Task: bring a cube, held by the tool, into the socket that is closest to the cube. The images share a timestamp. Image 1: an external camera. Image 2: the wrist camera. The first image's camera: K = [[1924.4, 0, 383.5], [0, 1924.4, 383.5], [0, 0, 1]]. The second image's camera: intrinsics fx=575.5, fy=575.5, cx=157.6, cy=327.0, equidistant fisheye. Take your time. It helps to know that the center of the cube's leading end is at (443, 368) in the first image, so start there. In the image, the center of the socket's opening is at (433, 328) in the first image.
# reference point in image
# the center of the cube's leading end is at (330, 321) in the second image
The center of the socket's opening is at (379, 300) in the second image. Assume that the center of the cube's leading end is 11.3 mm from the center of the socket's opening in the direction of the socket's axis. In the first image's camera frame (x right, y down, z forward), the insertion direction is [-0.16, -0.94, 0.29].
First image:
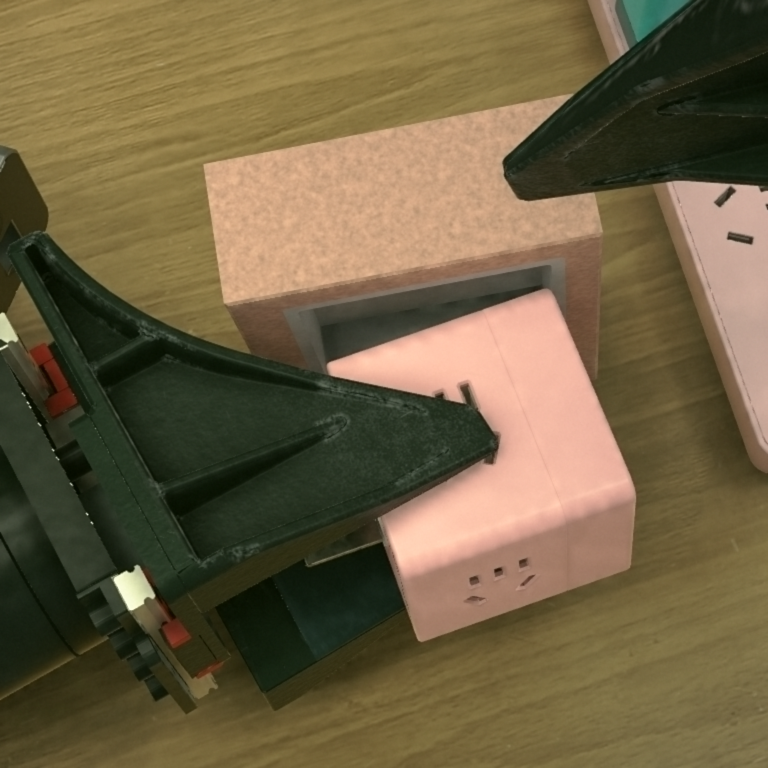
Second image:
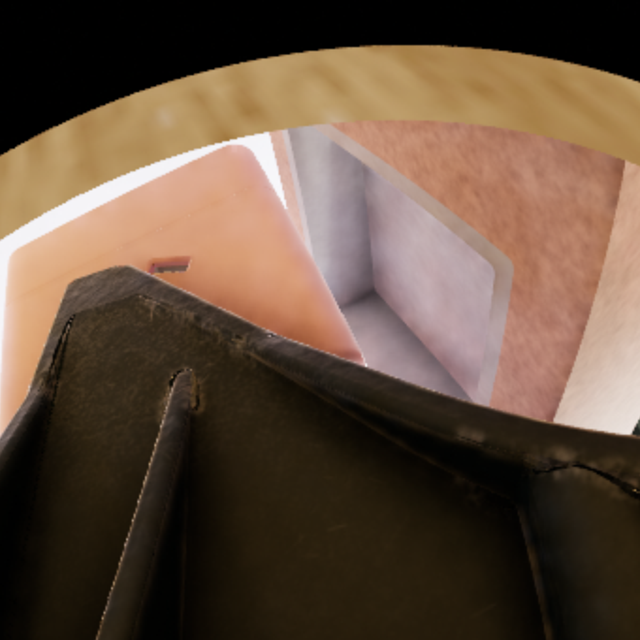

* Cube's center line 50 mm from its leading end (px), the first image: (510, 540)
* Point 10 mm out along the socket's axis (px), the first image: (439, 364)
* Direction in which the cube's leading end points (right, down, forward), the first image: [-0.32, -0.85, 0.41]
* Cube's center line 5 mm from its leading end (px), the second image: (308, 331)
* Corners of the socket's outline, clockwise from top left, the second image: (282, 106), (495, 268), (455, 490), (323, 315)
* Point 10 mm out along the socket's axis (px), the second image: (338, 321)
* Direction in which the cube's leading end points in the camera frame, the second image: [0.89, -0.39, -0.21]
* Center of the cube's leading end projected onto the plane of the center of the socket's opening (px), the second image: (377, 298)
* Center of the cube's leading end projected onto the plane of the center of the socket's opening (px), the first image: (436, 327)
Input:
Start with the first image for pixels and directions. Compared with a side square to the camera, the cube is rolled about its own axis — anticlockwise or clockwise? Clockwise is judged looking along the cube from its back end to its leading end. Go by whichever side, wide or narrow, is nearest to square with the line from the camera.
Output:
Clockwise
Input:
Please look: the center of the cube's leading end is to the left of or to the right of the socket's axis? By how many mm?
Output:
Right, 0.8 mm
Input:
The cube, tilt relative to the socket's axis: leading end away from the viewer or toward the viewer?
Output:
Away
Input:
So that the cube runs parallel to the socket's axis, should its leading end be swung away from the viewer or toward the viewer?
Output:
Toward
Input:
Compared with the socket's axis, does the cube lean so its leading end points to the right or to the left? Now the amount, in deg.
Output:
Left, 10°
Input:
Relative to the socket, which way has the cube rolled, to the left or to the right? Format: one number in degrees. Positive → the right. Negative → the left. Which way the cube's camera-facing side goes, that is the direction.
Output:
2
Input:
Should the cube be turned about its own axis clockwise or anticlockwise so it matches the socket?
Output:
Anticlockwise
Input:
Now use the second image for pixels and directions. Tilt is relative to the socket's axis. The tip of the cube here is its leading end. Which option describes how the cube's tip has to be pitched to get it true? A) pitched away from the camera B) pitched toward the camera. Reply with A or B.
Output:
A
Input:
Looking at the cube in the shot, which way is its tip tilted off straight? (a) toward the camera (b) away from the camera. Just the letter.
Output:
a
